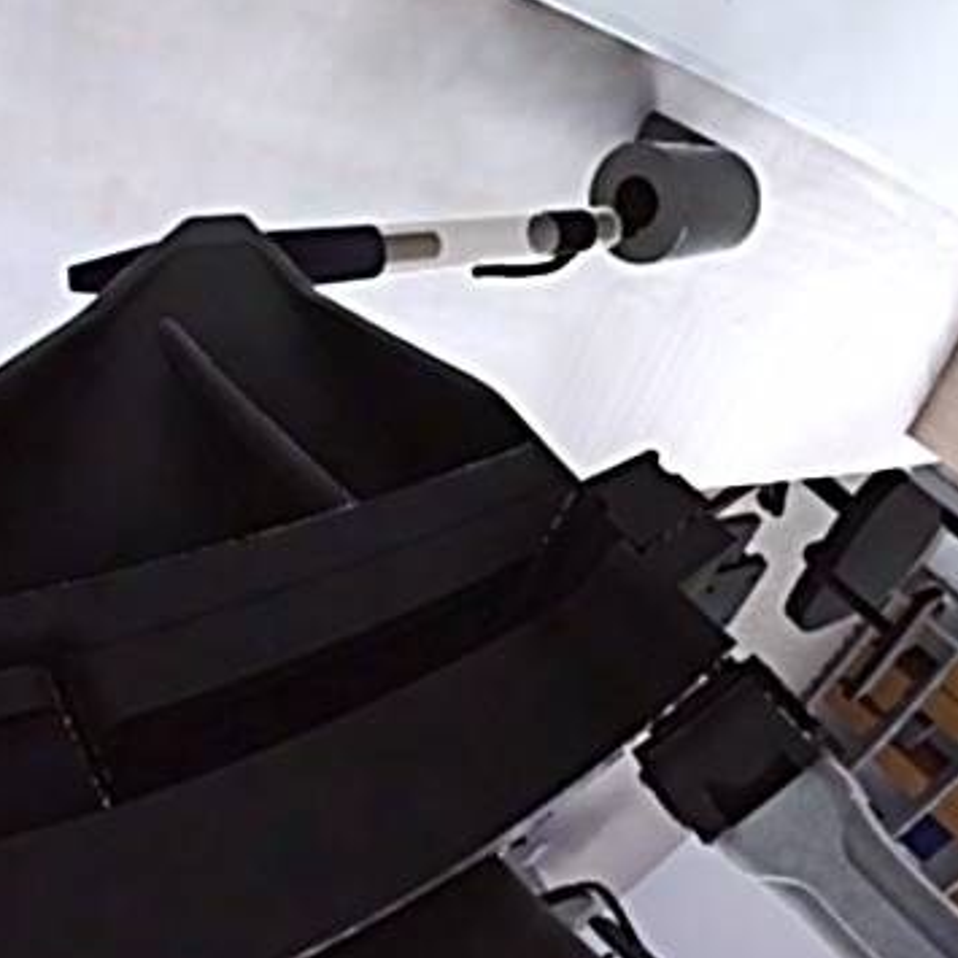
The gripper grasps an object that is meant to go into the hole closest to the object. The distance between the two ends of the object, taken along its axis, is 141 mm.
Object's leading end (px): (629, 225)
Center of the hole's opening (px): (635, 203)
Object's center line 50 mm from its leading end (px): (492, 238)
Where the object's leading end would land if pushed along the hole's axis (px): (630, 225)
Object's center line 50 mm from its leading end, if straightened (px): (495, 237)
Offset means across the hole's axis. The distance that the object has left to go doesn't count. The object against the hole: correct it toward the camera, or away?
toward the camera
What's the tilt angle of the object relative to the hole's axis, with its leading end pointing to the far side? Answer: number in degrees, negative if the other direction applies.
-1.1
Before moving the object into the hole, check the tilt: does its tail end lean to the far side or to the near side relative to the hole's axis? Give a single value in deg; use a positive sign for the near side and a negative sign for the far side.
-1.1
